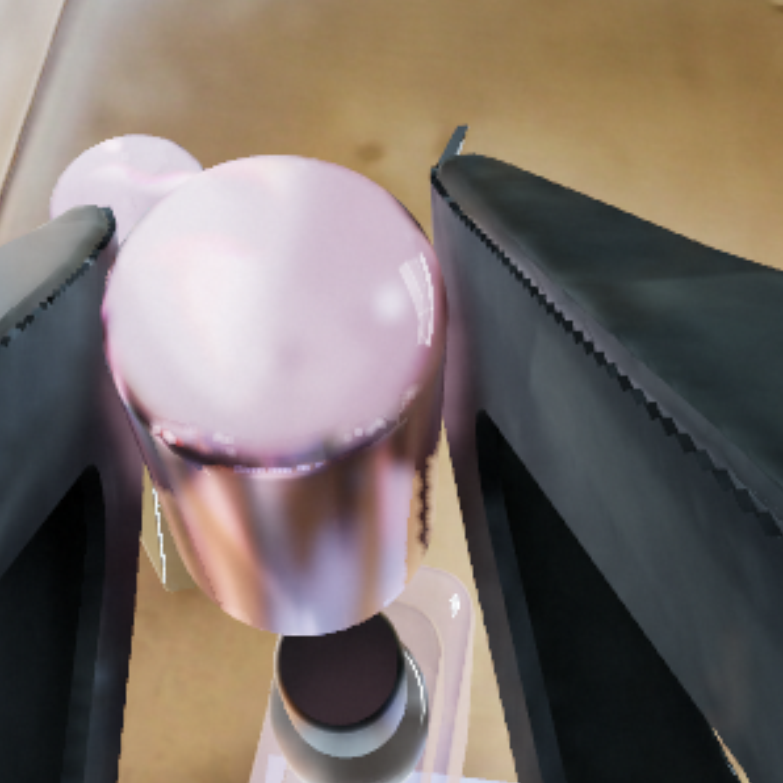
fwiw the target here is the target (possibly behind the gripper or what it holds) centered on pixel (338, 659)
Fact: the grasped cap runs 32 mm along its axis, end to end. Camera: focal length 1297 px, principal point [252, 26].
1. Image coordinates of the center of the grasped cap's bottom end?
[302, 495]
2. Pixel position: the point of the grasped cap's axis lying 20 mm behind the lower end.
[283, 373]
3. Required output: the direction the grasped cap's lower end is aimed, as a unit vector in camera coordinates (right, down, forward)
[0.08, 0.64, 0.76]
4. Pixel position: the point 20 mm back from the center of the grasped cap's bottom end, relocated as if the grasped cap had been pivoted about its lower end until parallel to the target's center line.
[275, 371]
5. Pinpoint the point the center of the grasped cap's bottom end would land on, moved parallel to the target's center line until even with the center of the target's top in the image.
[329, 623]
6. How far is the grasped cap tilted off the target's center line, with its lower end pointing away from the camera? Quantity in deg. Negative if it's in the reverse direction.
1
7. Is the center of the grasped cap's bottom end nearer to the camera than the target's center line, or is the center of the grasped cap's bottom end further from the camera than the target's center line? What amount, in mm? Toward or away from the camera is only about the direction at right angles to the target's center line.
3 mm further
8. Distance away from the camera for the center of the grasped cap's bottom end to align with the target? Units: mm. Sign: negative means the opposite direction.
-3
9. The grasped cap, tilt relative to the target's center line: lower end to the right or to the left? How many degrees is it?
1° left
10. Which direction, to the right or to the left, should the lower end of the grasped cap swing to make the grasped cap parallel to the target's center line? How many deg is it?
1° right
